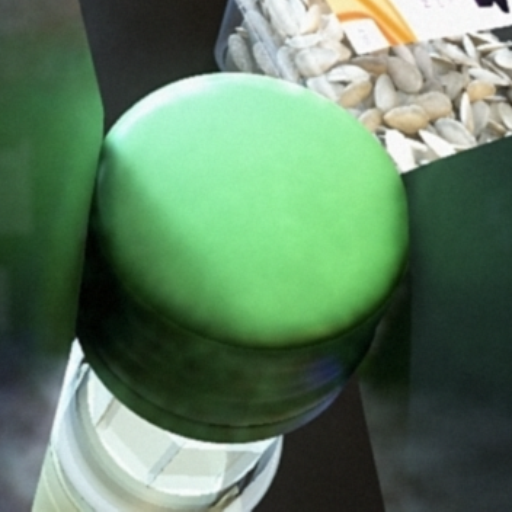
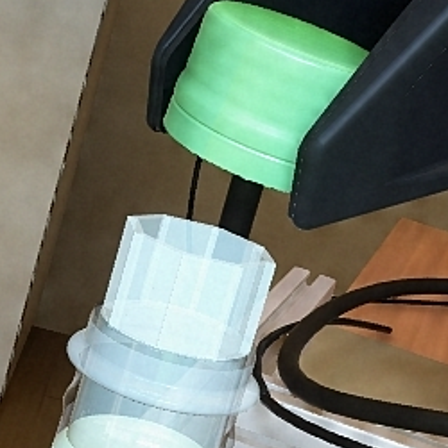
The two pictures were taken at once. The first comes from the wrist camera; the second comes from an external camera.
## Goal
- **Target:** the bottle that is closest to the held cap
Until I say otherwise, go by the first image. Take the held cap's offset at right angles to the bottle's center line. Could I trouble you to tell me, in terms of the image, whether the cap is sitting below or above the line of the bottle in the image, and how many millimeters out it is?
Below, 1.1 mm

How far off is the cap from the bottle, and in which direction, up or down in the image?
1.1 mm down

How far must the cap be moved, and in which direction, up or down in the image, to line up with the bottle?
1.1 mm up

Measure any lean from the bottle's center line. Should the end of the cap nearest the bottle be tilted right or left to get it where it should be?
left

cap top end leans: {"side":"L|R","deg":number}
{"side":"L","deg":7.2}

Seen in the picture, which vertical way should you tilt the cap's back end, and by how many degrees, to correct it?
Down, 2.1°

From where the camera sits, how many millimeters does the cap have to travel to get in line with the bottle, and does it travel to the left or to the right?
3.9 mm, to the right

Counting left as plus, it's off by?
3.9 mm
